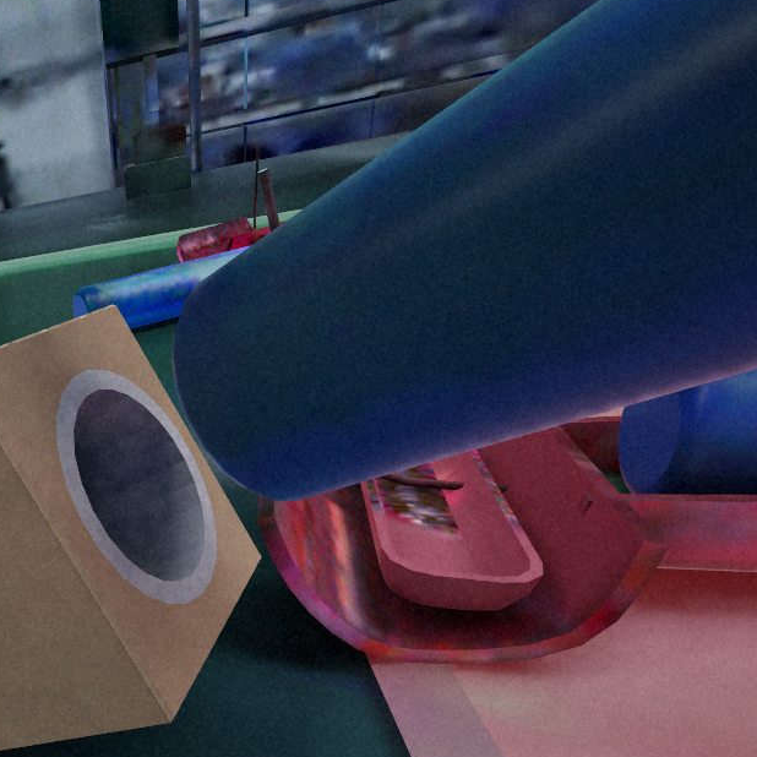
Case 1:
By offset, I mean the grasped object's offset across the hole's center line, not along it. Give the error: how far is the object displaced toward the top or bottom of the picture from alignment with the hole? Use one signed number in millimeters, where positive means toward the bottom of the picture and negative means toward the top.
-3.8 mm
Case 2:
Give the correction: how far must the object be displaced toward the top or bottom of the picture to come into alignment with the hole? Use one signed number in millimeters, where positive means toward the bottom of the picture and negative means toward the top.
+3.8 mm
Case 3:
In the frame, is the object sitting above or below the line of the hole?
Above
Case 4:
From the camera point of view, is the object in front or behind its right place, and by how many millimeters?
In front, 1.0 mm
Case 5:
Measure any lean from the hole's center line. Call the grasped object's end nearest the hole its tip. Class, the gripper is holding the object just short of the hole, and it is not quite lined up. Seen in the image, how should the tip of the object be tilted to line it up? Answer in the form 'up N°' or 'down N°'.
down 3°
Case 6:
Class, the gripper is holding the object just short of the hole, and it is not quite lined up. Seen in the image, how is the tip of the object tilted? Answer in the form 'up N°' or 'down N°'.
up 3°
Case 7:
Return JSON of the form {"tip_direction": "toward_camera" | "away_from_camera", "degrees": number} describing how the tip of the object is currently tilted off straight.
{"tip_direction": "away_from_camera", "degrees": 14}
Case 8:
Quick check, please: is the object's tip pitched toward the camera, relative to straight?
No
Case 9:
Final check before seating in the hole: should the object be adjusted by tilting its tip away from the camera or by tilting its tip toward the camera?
It should be adjusted by tilting its tip 14° toward the camera.
